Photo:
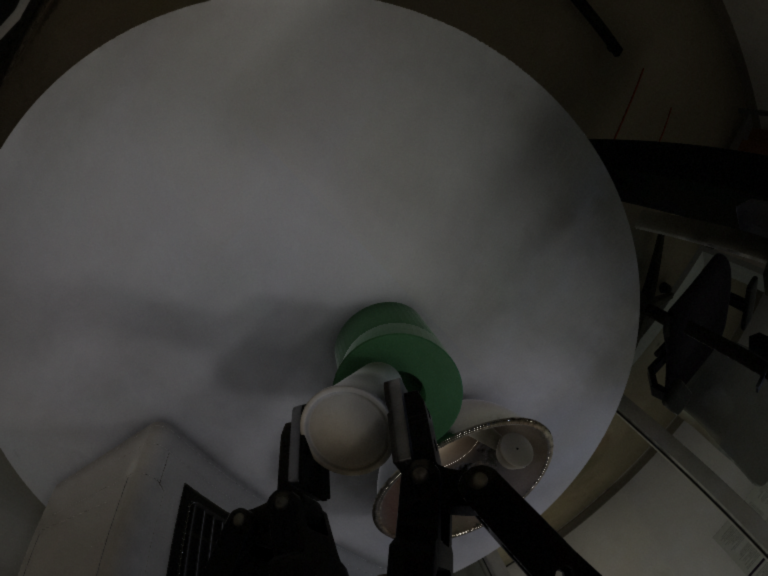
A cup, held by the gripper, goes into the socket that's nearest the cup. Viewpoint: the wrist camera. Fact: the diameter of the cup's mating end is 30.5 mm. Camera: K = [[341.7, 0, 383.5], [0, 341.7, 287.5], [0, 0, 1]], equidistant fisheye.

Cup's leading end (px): (378, 385)
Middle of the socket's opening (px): (397, 397)
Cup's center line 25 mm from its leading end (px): (371, 396)
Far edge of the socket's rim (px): (396, 422)
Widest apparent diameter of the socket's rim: 57 px
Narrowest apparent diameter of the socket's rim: 51 px
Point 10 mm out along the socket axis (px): (398, 404)
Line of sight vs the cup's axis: 16°
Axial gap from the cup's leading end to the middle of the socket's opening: 3.4 mm
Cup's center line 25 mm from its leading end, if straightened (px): (376, 402)
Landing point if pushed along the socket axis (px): (378, 383)
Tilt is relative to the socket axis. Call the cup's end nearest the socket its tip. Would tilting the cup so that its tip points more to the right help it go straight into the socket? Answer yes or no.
no
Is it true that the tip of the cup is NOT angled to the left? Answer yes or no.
yes
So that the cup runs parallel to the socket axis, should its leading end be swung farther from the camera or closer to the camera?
Closer
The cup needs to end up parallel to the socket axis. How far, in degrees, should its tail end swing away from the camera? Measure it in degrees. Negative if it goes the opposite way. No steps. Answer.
6
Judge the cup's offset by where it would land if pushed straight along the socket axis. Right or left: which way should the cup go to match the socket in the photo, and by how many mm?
Right, 11.4 mm
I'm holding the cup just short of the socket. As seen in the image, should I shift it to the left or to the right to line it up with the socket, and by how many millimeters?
To the right, 11.4 mm
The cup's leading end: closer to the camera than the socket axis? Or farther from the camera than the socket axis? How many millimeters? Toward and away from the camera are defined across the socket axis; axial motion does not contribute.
8.9 mm closer
